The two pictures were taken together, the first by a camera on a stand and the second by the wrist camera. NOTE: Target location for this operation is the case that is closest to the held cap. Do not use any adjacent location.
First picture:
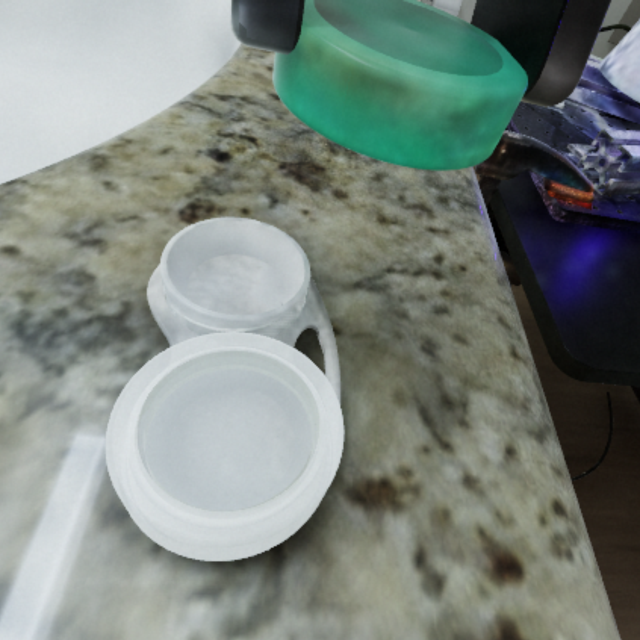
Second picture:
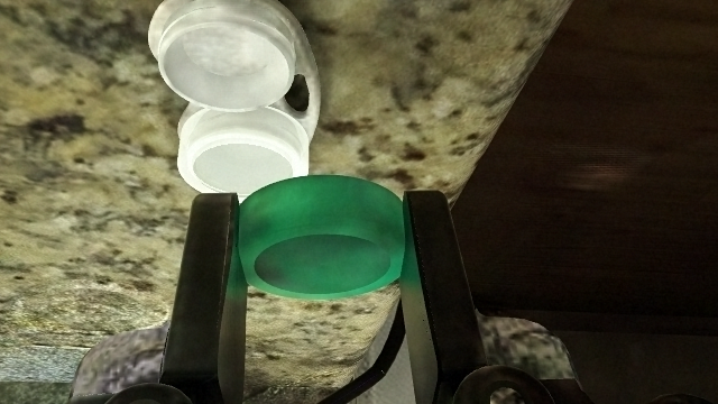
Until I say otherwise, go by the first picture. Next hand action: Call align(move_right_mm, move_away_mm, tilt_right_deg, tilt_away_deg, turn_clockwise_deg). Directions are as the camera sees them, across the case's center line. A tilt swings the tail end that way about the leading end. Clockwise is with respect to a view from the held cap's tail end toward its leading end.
align(-18.8, -1.0, -1, -1, 0)
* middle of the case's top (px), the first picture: [238, 263]
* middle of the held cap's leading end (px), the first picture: [387, 105]
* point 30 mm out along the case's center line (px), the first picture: [244, 98]
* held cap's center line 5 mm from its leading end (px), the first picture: [399, 65]
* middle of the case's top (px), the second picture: [227, 71]
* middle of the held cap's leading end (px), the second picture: [321, 220]
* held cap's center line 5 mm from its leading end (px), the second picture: [322, 245]
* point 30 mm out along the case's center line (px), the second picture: [216, 201]
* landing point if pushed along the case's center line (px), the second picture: [321, 78]
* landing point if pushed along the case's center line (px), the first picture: [338, 276]
